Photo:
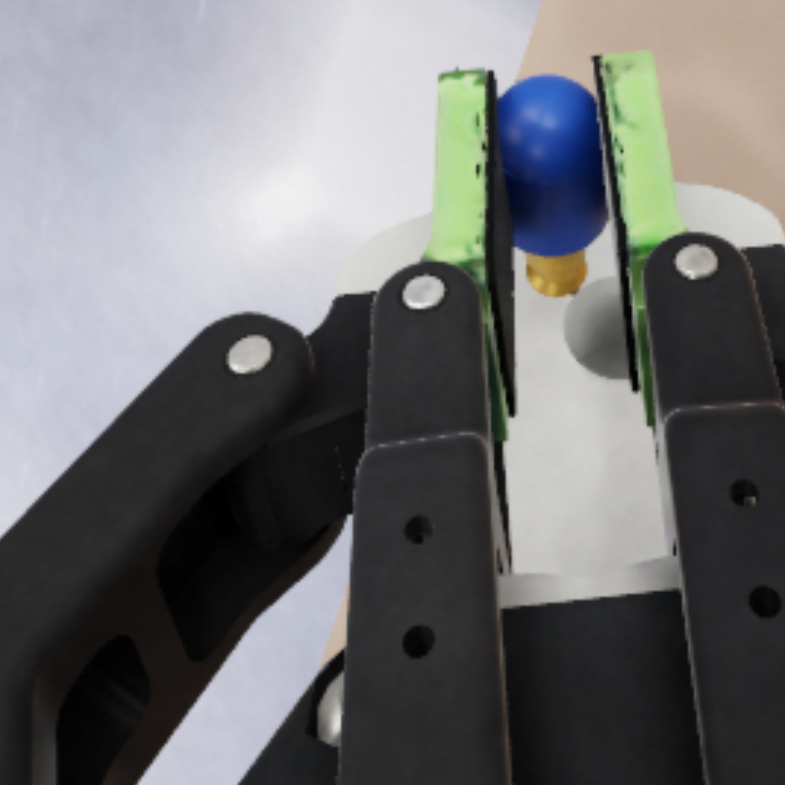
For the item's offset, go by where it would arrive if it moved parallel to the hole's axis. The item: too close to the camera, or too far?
Too close
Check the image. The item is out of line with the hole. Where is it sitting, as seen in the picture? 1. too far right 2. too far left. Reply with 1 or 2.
2
